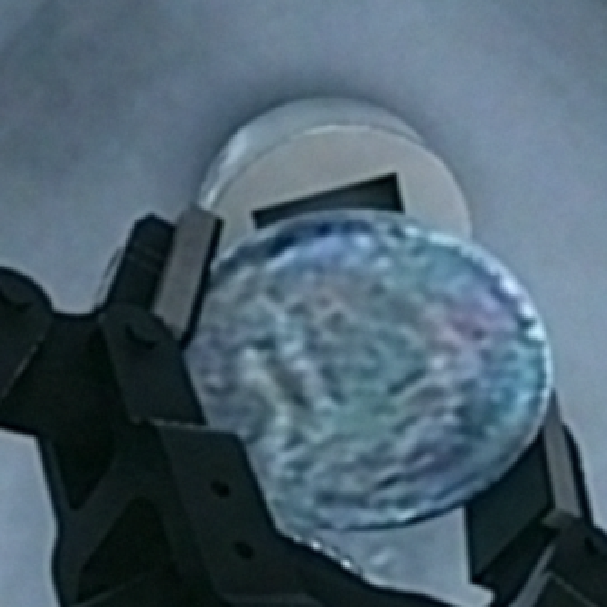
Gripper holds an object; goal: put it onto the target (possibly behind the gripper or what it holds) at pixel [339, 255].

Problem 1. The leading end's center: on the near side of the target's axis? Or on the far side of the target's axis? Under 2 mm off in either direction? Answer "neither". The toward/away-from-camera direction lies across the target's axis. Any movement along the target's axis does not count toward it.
near side

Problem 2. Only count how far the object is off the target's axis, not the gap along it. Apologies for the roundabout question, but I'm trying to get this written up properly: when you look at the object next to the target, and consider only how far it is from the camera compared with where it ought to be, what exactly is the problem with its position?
It's too close to the camera

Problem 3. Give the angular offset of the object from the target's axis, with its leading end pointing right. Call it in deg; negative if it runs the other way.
12

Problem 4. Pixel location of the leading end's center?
(356, 376)

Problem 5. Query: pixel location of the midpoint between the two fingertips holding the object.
(349, 339)

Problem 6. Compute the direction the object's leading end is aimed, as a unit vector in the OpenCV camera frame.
[0.01, -0.31, 0.95]

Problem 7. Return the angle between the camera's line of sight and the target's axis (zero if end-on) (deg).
31°

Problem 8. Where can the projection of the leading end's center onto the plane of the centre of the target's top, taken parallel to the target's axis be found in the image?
(299, 226)
